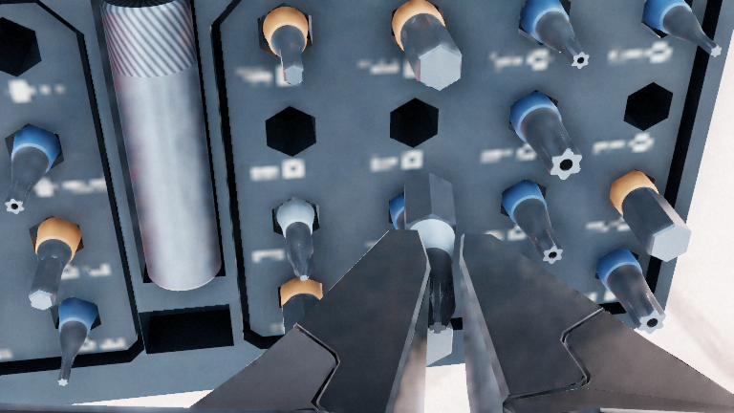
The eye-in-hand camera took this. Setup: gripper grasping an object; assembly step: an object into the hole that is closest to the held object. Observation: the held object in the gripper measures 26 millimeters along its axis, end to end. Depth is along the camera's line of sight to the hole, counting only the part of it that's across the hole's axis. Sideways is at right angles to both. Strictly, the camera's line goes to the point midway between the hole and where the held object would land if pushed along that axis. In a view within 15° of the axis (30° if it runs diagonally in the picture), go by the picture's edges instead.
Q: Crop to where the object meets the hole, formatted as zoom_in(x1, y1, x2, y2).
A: zoom_in(310, 0, 620, 310)
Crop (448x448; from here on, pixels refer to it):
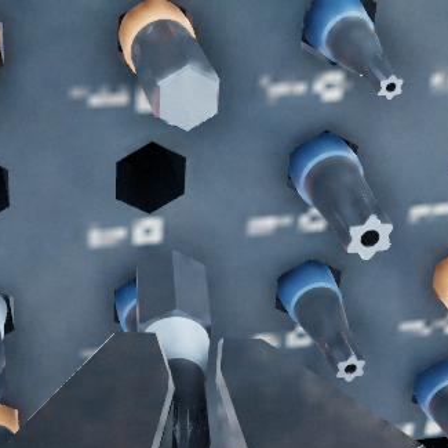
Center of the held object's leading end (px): (169, 276)
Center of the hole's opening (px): (151, 178)
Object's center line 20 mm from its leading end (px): (180, 424)
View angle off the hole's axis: 30°
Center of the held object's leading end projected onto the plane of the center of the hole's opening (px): (147, 218)
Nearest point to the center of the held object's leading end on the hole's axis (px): (174, 234)
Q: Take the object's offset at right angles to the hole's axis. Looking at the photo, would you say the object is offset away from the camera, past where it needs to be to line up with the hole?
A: Yes
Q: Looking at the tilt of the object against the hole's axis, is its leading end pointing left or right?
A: Right
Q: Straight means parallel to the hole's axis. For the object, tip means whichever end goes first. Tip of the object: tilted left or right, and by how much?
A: Right by 10°
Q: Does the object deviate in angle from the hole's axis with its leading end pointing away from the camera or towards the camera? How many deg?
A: Towards, 2°
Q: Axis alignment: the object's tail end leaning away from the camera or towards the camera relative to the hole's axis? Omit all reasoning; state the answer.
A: Away
